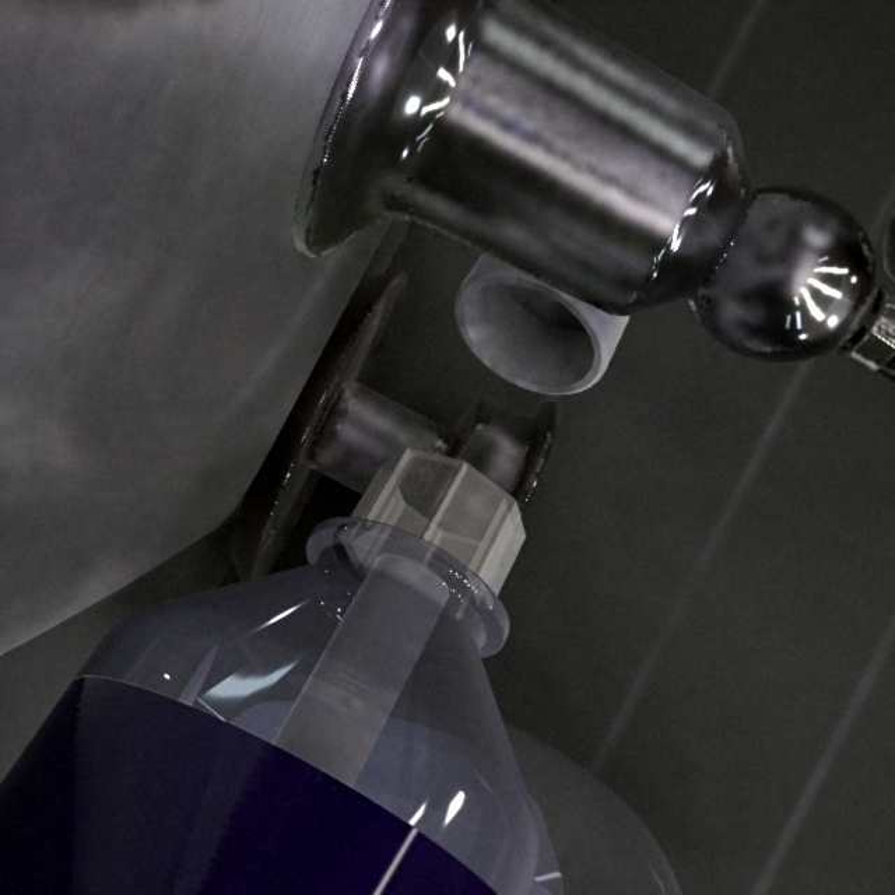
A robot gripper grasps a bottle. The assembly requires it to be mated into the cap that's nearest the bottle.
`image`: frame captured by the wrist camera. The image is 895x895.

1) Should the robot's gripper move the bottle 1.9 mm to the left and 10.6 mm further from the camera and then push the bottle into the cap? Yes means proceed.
Yes. It's already straight, so go ahead.
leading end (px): (452, 501)
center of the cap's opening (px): (527, 337)
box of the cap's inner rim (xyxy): [463, 283, 593, 386]
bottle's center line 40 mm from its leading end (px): (276, 827)
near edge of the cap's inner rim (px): (550, 296)
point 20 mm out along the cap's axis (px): (468, 442)
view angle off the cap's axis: 52°
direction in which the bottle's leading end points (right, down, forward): [0.42, -0.75, 0.51]
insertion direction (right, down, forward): [0.43, -0.75, 0.51]
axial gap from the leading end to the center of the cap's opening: 34.5 mm
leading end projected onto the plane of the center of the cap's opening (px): (564, 300)
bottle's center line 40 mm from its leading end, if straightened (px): (273, 826)
